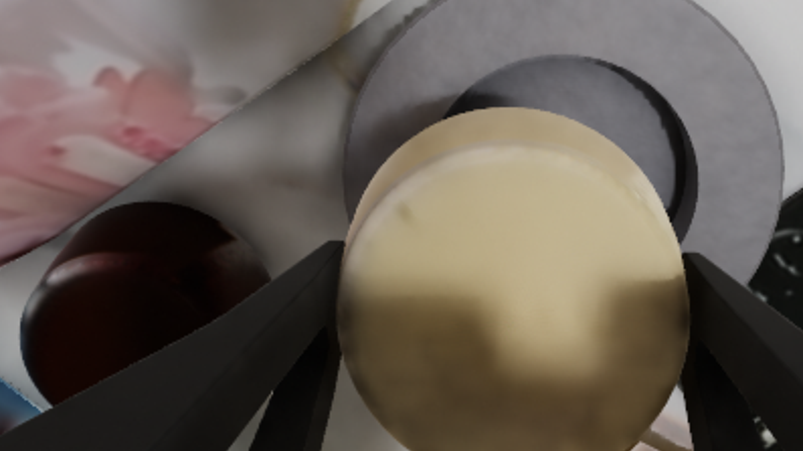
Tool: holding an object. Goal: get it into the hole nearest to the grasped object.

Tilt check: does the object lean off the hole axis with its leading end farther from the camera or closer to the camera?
farther
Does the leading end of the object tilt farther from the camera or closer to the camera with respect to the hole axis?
farther
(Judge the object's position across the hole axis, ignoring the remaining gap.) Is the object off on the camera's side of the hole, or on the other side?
the other side
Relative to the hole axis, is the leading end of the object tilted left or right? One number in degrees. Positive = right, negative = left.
-1
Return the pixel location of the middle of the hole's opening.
[560, 187]
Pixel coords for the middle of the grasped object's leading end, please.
[510, 268]
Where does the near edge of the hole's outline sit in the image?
[550, 52]
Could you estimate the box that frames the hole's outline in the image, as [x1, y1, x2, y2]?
[424, 54, 697, 308]
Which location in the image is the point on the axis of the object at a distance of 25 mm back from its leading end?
[509, 315]
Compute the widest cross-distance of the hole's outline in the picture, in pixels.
274 px
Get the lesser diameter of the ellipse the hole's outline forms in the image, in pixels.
253 px
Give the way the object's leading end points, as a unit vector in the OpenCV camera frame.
[0.04, -0.05, 1.00]
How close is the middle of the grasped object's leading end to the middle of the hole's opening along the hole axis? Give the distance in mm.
34.2 mm
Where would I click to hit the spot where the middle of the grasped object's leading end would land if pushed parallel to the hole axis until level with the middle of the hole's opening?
[511, 203]
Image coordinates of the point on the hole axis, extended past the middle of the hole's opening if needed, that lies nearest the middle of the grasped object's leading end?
[571, 249]
